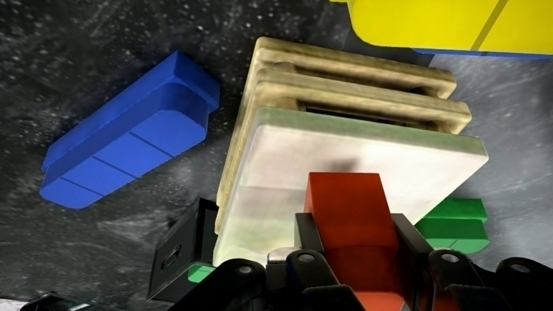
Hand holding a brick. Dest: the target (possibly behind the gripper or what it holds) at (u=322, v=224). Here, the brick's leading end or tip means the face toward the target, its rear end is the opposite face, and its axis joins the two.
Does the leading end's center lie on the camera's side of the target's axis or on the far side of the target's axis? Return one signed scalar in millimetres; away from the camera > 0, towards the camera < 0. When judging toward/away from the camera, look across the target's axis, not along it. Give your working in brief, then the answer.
Leading end at (325,254), target at (322,224)
Gap along the axis ≈ 21.7 mm
Pushed straight on, it lands at (322,218)
Its miss has a component of 6.2 px towards the camera
Scale that way ≈ 0.78 px/mm
Offset = 6.2 / 0.78 = 7.9 mm
Answer: -7.9

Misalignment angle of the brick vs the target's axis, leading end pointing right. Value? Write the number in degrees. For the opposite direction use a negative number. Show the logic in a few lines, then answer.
Leading end at (325,254)
10 mm back along its center line: (328,270)
If it were straight, that would be at (327,272)
The difference has a component of 0.4 px right
At about 1.92 px/mm, that's 0.4 / 1.92 = 0.2 mm
Its rear end leans asin(0.2 / 10) = 1° that way, so its leading end points left
Answer: -1

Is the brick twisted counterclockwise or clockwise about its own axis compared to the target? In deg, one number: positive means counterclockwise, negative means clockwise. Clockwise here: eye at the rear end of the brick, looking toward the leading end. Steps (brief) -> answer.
Across its leading end, its midline runs from (297,254) to (354,254)
Matched to the target, that would run from (298,251) to (352,257)
So it's rolled about 11° counterclockwise
Answer: 11

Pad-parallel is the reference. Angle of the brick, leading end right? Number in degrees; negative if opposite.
-1

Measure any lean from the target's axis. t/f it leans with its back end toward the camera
true

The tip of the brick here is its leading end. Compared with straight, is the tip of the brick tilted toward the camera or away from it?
The tip is tilted 11° away from the camera.

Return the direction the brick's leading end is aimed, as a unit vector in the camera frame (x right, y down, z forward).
[-0.02, -0.68, 0.73]

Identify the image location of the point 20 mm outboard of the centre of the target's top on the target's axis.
(325,256)

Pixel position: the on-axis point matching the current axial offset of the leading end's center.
(325,259)
